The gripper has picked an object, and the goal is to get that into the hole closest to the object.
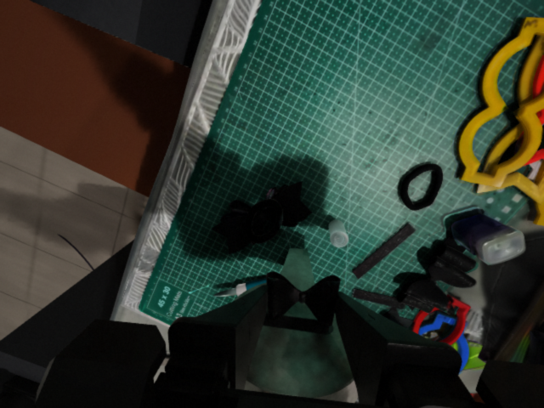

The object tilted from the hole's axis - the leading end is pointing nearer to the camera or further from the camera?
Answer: nearer
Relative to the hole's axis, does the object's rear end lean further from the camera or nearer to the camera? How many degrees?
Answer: 4° further
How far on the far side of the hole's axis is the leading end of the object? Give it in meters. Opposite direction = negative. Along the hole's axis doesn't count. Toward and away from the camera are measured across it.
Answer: +0.0008
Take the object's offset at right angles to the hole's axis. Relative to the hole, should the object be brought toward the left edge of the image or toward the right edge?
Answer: It should be brought toward the left edge.
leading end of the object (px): [299, 319]
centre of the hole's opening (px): [293, 323]
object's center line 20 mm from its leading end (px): [301, 294]
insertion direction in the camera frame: [-0.03, 0.94, 0.33]
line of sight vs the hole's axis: 46°
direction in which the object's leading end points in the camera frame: [-0.04, 0.96, 0.27]
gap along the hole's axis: 0.0031 m
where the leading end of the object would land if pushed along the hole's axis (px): [299, 323]
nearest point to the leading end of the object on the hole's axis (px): [293, 319]
